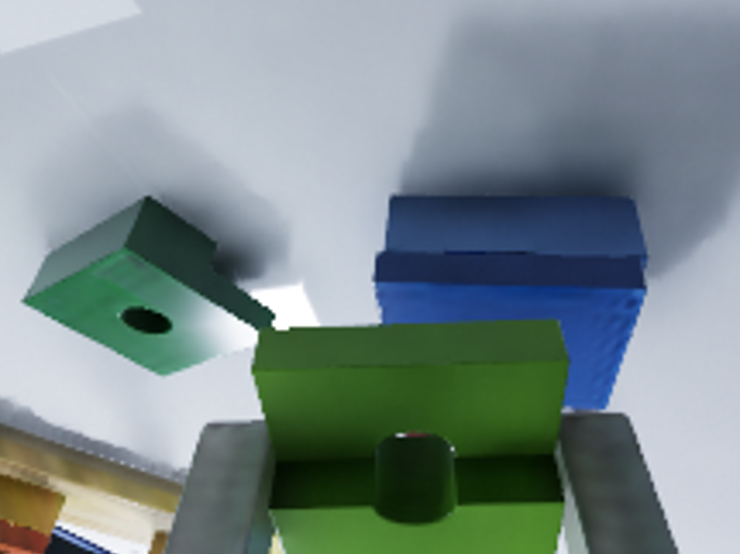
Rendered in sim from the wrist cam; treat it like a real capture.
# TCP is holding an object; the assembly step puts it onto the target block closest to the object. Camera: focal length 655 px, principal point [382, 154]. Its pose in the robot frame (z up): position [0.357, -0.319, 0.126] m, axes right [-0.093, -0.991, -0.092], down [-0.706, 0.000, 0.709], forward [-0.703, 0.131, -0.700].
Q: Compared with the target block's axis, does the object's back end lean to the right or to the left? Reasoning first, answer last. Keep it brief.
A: Leading end at [412, 414]
10 mm back along its center line: [413, 456]
If it were straight, that would be at [409, 460]
The difference has a component of 4.5 px to the right
At about 4.74 px/mm, that's 4.5 / 4.74 = 0.9 mm
Its back end leans asin(0.9 / 10) = 5° that way, so its leading end points to the left
=> Right

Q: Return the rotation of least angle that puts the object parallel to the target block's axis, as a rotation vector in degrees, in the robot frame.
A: [-6, -10, 0]

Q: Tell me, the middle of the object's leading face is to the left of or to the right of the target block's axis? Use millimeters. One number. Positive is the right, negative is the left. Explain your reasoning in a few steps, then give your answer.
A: Leading end at [412, 414], target block at [501, 352]
Gap along the axis ≈ 33.9 mm
Pushed straight on, it lands at [420, 285]
Its miss has a component of 81.2 px to the left
Scale that way ≈ 3.67 px/mm
Offset = 81.2 / 3.67 = 22.1 mm
=> -22.1

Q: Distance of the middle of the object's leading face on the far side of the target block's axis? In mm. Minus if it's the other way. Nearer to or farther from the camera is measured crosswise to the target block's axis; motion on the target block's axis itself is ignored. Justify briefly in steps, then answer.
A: Leading end at [412, 414], target block at [501, 352]
Gap along the axis ≈ 33.9 mm
Pushed straight on, it lands at [420, 285]
Its miss has a component of 64.4 px nearer to the camera
Scale that way ≈ 1.92 px/mm
Offset = 64.4 / 1.92 = 33.5 mm
=> -33.5

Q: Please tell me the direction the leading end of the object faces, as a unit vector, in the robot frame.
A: [-0.18, 0.10, -0.98]

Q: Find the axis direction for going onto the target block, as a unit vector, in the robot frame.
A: [0.00, 0.00, -1.00]

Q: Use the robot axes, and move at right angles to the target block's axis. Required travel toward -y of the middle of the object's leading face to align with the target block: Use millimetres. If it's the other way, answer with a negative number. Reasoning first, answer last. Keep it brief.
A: Move to the right ≈ 22.1 mm, along [-0.01, -1.00, 0.00]
Move further from the camera ≈ 33.6 mm, along [-1.00, 0.01, 0.00]
y: 22.1 × -1.0 + 33.6 × 0.01 = -21.8 mm
=> 21.8

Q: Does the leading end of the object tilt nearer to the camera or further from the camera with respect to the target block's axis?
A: Further

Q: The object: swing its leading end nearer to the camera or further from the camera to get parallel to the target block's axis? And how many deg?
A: Nearer, 10 deg

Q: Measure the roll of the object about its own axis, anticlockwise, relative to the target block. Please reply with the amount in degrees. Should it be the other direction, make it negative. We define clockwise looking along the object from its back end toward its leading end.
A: -1
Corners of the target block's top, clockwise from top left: [370, 281], [649, 288], [607, 410], [392, 399]
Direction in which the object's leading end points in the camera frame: [0.01, -0.57, 0.82]
